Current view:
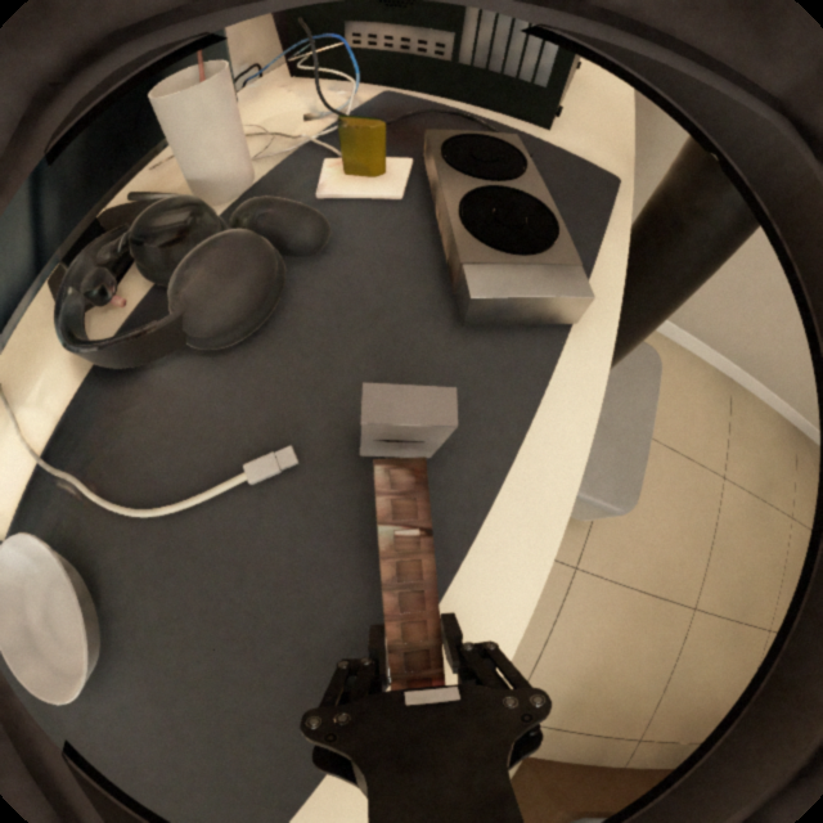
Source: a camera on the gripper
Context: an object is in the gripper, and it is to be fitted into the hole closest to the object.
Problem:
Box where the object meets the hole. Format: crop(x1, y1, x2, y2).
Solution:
crop(250, 400, 520, 670)
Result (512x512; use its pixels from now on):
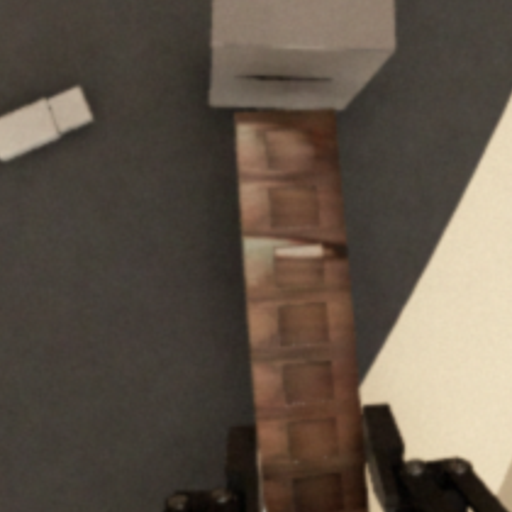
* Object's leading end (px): (284, 110)
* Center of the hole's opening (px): (284, 78)
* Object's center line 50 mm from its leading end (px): (298, 292)
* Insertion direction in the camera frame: [0.00, -0.95, 0.32]
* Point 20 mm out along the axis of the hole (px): (284, 148)

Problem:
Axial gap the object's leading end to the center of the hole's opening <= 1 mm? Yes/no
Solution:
No
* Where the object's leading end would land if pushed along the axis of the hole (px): (285, 76)
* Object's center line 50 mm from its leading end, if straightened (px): (283, 292)

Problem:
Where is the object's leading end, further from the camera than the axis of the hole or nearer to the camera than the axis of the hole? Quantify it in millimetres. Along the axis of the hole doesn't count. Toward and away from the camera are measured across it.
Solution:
Can't tell exactly from this view: probably between 9 mm nearer and 3 mm further. A closer look or another angle would help.

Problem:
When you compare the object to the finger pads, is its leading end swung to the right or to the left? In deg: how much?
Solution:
0°

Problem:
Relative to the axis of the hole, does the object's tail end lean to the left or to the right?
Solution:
Right

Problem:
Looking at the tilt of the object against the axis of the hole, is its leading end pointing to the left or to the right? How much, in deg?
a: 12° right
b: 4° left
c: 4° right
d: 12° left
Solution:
b
